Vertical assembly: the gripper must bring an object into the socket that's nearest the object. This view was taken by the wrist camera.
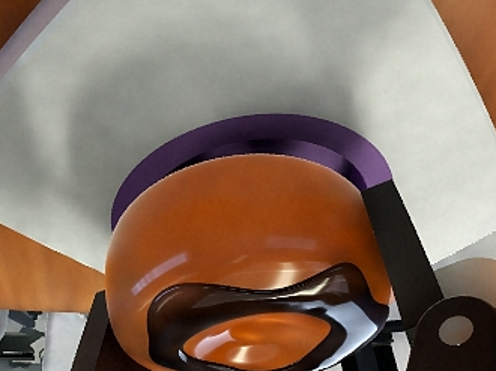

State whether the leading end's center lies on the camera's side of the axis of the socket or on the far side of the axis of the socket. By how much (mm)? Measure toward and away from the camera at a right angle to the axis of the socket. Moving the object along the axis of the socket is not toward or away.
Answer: camera's side, 12.5 mm
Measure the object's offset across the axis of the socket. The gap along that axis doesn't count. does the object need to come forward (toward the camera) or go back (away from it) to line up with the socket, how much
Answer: back, 12.5 mm
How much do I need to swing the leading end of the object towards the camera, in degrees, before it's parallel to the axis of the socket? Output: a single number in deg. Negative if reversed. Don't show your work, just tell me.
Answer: 1
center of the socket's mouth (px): (256, 225)
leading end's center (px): (242, 242)
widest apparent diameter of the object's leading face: 252 px
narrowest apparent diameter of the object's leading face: 152 px
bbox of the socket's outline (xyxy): [139, 138, 369, 285]
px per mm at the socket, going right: 3.8
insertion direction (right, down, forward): [-0.09, -0.76, 0.64]
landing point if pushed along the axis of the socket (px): (235, 198)
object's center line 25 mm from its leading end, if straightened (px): (256, 342)
